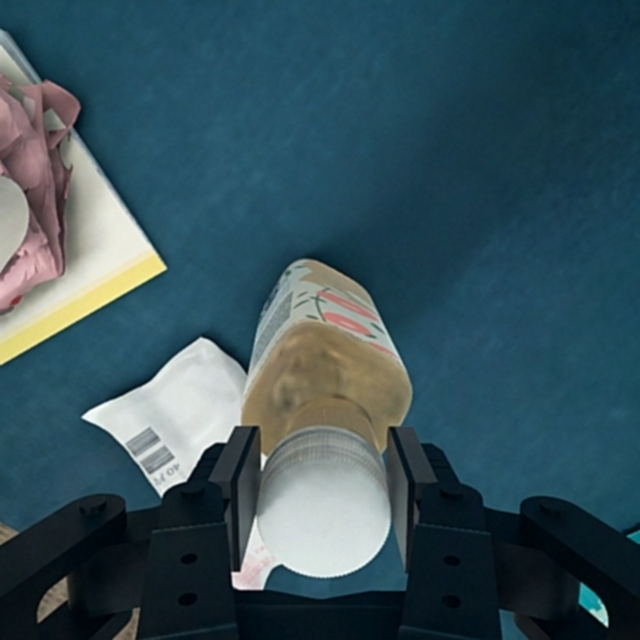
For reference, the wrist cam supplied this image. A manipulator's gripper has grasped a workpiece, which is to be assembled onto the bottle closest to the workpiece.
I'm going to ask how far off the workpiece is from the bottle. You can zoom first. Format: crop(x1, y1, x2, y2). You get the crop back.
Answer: crop(240, 360, 470, 590)
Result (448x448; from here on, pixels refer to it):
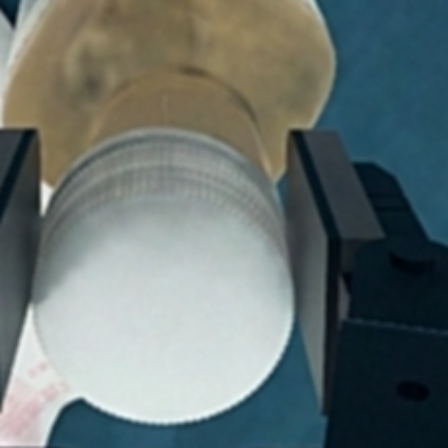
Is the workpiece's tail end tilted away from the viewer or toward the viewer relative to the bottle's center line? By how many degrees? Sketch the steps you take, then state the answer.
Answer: Leading end at (163, 241)
10 mm back along its center line: (162, 276)
If it were straight, that would be at (166, 283)
The difference has a component of 6.4 px toward the viewer
At about 5.86 px/mm, that's 6.4 / 5.86 = 1.1 mm
Its tail end leans asin(1.1 / 10) = 6° that way, so its leading end points away from the viewer
=> toward, 6 deg
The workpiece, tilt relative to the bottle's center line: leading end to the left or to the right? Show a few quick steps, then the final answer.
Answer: Leading end at (163, 241)
10 mm back along its center line: (162, 276)
If it were straight, that would be at (166, 283)
The difference has a component of 3.1 px to the left
At about 6.93 px/mm, that's 3.1 / 6.93 = 0.4 mm
Its tail end leans asin(0.4 / 10) = 2° that way, so its leading end points to the right
=> right
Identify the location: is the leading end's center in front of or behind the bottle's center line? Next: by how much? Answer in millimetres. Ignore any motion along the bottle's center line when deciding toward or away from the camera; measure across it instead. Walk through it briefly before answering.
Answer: Leading end at (163, 241), bottle at (182, 219)
Gap along the axis ≈ 9.3 mm
Pushed straight on, it lands at (160, 207)
Its miss has a component of 14.3 px toward the viewer
Scale that way ≈ 5.32 px/mm
Offset = 14.3 / 5.32 = 2.7 mm
=> in front, 2.7 mm
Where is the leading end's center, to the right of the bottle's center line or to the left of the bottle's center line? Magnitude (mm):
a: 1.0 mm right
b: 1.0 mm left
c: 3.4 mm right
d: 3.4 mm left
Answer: d
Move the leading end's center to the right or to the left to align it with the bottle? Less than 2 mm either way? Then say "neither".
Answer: right
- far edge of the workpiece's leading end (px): (174, 352)
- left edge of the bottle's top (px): (84, 230)
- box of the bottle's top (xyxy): [84, 132, 280, 301]
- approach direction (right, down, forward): [-0.04, -0.30, 0.95]
